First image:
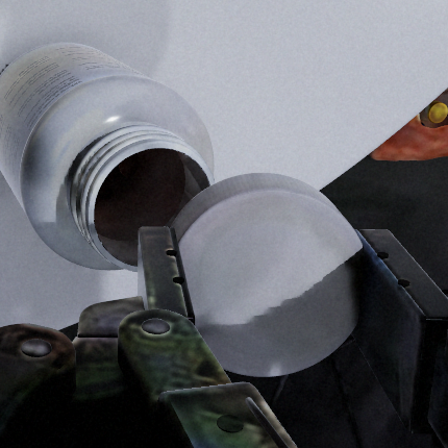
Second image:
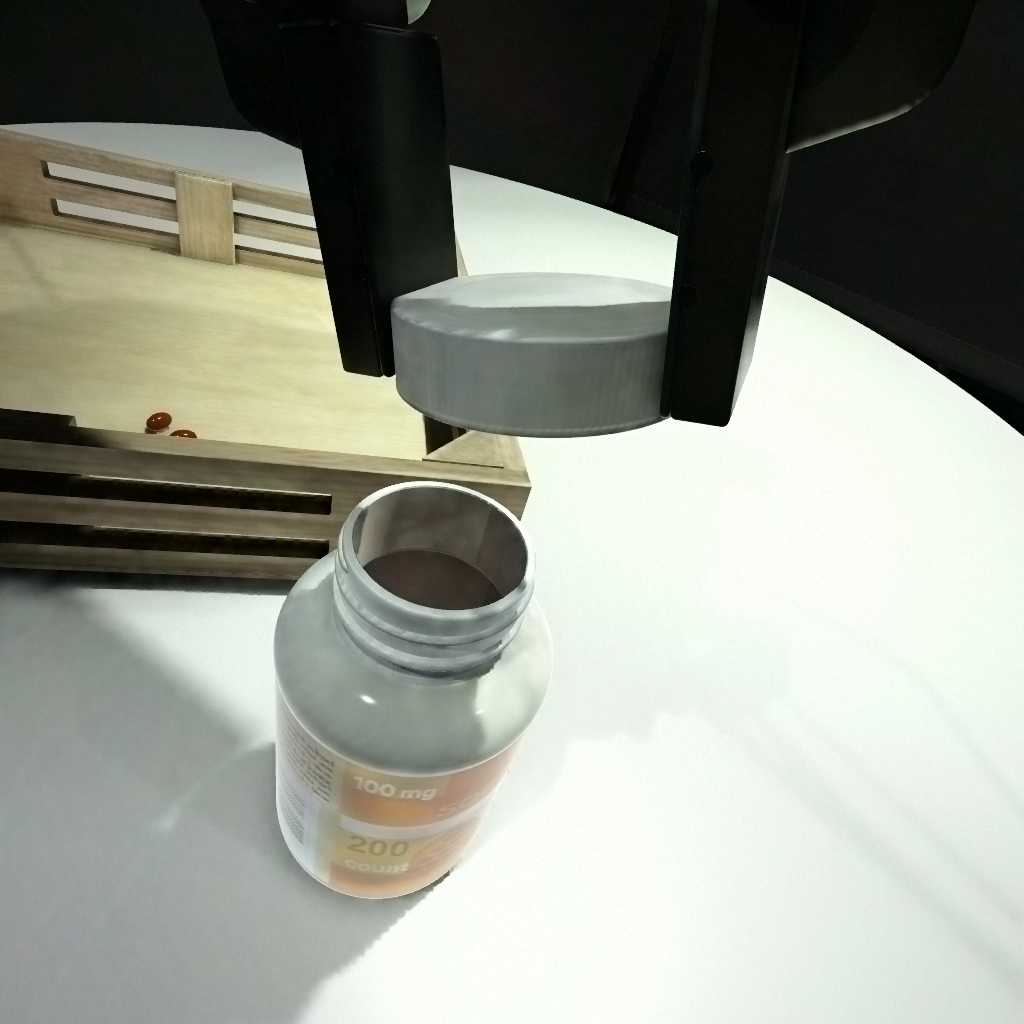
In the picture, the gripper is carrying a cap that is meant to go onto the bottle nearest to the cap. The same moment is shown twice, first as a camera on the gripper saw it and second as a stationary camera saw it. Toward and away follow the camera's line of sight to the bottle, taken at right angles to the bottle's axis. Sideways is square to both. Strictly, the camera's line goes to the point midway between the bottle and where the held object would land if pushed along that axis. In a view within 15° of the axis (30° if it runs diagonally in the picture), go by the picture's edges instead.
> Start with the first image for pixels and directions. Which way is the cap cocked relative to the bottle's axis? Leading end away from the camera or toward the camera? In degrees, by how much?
away, 13°
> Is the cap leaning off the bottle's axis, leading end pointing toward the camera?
no
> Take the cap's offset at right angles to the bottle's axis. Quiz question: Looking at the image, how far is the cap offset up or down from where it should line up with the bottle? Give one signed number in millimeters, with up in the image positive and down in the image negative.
+6.3 mm
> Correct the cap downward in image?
Yes
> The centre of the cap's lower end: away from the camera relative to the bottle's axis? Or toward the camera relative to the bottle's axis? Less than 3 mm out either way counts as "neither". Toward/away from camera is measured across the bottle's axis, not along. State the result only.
away
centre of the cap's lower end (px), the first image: (256, 264)
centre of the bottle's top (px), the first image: (154, 208)
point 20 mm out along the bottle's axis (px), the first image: (185, 239)
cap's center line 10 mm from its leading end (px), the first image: (267, 284)
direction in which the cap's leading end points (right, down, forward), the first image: [0.01, -0.21, 0.98]
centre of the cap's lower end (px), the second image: (544, 379)
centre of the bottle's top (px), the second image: (443, 541)
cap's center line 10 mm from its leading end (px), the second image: (546, 304)
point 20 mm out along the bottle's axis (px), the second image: (464, 449)
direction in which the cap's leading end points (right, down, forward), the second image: [0.00, 0.86, 0.51]
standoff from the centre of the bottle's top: 36.5 mm
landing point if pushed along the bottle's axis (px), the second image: (486, 564)
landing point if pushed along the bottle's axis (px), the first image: (187, 204)
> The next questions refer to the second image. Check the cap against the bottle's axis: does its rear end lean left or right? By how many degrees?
left, 15°
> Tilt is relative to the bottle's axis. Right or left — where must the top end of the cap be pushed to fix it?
It must be pushed to the right.
